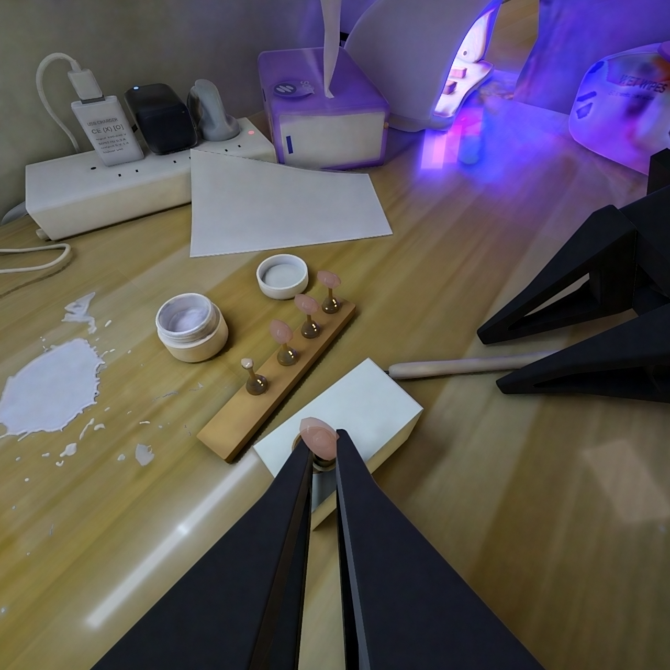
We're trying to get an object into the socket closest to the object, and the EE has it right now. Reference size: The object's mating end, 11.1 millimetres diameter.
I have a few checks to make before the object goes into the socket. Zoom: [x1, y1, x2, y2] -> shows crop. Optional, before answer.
[260, 400, 390, 530]
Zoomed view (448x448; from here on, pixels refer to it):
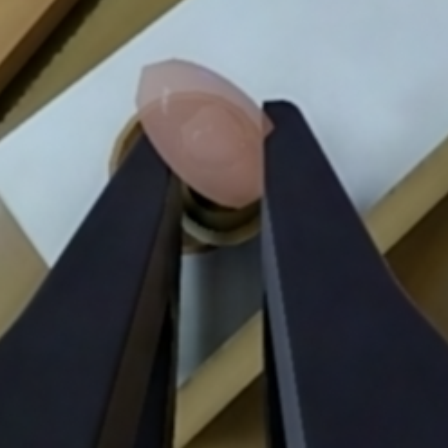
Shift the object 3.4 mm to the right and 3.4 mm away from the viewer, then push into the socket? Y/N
No. That move goes the wrong way. Tilt the object's top 5° away from the viewer, pivoting on its leading end. Shift the object 3.4 mm to the left and 3.4 mm away from the viewer. Then guide it straight in.
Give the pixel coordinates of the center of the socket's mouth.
(188, 169)
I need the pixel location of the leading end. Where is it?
(224, 187)
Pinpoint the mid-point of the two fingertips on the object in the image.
(221, 159)
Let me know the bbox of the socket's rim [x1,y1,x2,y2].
[116, 98, 261, 245]
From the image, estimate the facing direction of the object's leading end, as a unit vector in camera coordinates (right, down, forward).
[0.01, 0.51, 0.86]
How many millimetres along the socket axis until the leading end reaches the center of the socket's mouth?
3.1 mm
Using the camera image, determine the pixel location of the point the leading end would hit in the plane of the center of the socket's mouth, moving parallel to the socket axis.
(224, 195)
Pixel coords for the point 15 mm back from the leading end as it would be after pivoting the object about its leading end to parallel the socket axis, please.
(219, 141)
